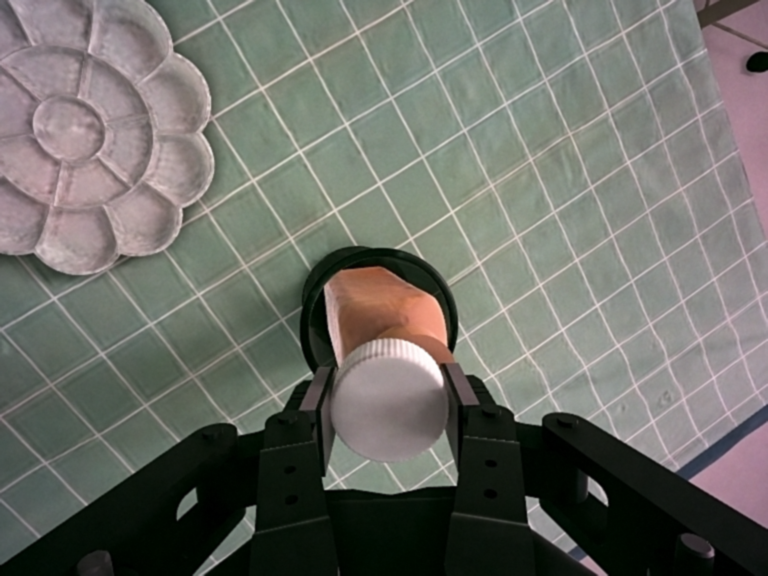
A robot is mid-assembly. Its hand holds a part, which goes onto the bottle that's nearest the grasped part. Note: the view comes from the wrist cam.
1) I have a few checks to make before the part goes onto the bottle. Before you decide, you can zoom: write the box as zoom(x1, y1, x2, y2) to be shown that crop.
zoom(260, 290, 480, 510)
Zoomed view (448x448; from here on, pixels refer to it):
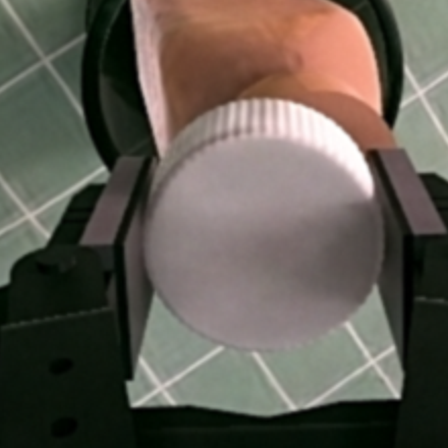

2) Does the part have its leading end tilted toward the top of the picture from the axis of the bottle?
yes

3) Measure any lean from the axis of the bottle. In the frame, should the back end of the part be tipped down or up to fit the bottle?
up

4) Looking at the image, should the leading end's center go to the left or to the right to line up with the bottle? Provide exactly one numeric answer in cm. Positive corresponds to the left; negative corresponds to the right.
-1.18

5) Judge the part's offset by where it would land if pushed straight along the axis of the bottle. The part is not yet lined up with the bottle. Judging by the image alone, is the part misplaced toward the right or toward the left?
Toward the left

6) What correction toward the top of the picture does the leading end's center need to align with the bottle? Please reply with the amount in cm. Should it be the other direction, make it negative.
0.18
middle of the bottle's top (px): (315, 177)
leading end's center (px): (262, 204)
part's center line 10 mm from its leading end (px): (263, 230)
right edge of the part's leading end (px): (374, 205)
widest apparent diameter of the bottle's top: 181 px
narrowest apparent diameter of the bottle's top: 164 px
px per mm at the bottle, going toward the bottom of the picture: 4.9
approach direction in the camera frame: [-0.20, -0.16, 0.97]
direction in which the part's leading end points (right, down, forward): [0.00, -0.20, 0.98]
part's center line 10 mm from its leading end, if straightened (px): (275, 227)
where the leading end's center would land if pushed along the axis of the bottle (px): (255, 191)
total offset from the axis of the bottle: 1.19 cm
